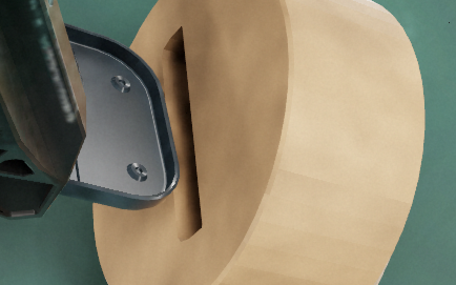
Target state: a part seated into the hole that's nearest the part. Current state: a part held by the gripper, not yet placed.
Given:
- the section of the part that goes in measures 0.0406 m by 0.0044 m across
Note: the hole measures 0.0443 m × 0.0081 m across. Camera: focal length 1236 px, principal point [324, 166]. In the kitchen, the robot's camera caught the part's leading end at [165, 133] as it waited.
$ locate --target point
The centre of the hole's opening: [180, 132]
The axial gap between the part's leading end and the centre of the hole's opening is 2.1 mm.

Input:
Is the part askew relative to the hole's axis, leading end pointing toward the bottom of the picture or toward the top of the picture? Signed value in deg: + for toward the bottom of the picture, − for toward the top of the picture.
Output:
0.4
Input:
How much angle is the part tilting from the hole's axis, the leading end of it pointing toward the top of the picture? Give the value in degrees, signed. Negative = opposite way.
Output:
-0.4
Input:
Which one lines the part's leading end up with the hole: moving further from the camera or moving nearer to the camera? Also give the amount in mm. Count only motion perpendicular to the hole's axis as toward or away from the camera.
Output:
1 mm nearer
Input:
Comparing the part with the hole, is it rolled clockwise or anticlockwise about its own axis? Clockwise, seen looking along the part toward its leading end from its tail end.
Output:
Anticlockwise
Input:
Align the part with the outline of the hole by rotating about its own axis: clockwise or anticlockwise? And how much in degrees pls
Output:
10.3° clockwise
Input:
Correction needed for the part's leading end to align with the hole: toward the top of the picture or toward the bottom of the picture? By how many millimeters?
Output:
1 mm up
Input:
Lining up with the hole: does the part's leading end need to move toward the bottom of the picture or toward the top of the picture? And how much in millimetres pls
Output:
1 mm up
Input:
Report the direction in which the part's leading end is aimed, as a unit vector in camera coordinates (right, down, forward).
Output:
[0.80, 0.23, 0.56]
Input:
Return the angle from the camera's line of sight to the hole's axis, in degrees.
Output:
62.4
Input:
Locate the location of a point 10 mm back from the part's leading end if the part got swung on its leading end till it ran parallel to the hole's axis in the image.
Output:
[117, 121]
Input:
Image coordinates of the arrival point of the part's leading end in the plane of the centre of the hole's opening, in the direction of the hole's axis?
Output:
[175, 136]
